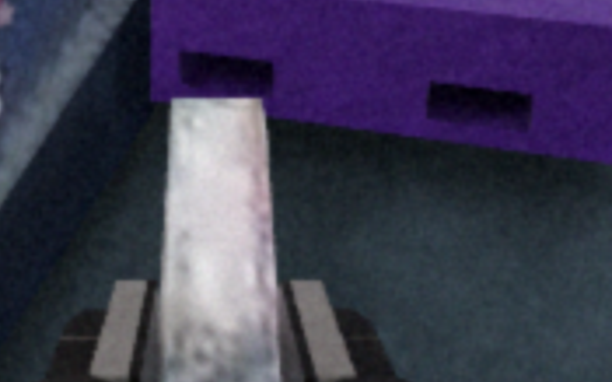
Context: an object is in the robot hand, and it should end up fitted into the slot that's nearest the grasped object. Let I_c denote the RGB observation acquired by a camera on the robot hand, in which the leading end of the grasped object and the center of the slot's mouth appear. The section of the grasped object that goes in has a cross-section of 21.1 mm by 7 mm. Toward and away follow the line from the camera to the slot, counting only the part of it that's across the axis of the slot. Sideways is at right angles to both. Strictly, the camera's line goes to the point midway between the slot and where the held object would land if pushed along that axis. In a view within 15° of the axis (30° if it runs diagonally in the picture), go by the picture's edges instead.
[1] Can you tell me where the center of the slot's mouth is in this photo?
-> (226, 74)
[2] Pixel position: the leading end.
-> (217, 110)
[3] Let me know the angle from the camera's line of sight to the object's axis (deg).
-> 40
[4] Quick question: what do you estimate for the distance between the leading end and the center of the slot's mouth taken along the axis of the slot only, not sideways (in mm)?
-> 19.0
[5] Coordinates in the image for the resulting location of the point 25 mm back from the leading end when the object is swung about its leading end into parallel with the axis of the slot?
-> (188, 165)
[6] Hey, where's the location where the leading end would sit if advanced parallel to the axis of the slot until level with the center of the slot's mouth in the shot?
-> (236, 75)
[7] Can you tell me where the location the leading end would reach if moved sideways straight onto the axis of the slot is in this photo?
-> (207, 108)
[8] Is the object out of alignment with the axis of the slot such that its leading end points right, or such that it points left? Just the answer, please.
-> left
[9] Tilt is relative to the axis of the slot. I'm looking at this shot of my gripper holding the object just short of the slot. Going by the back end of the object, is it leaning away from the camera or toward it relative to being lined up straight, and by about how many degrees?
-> Away from the camera, 7°
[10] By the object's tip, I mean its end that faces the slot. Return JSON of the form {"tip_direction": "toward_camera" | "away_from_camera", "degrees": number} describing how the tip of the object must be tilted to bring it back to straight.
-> {"tip_direction": "away_from_camera", "degrees": 7}
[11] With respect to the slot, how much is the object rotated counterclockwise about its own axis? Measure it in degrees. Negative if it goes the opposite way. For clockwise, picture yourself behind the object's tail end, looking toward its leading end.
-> +1
